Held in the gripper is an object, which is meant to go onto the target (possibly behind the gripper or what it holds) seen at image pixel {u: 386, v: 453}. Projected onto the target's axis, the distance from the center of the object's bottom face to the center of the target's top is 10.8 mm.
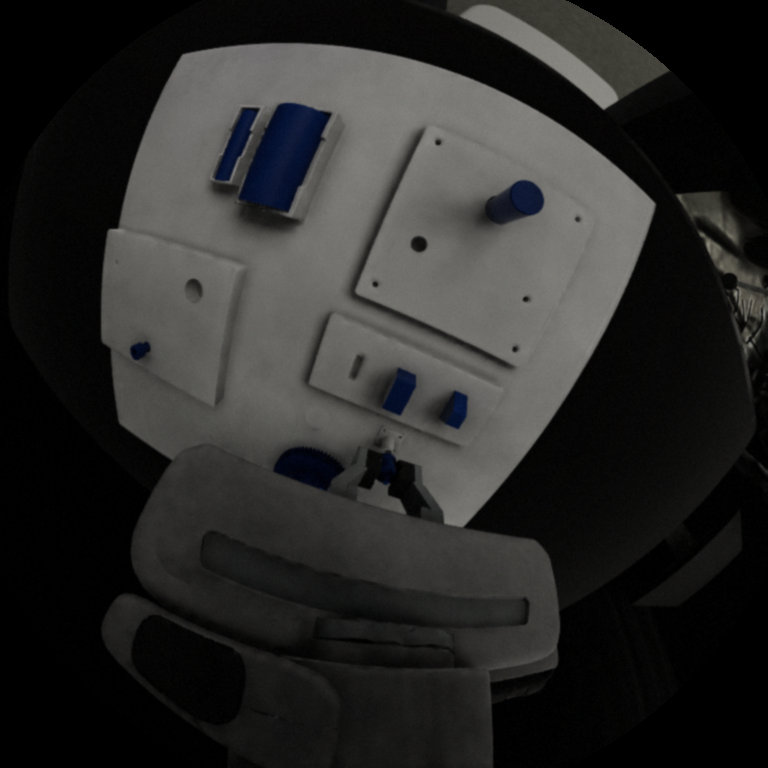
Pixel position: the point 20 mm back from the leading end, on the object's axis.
(385, 481)

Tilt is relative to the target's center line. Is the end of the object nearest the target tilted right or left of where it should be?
left

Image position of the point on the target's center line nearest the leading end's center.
(385, 463)

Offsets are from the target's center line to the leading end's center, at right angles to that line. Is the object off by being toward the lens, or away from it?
Toward the lens, 2 mm.

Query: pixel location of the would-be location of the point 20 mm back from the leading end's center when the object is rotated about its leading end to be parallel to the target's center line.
(382, 482)

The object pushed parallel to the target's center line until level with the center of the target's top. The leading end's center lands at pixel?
(387, 450)

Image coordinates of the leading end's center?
(385, 461)

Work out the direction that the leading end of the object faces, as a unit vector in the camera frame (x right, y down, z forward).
[-0.01, -0.35, 0.94]

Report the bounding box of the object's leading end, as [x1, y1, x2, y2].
[374, 452, 396, 469]

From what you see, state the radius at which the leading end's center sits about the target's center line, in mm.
2 mm
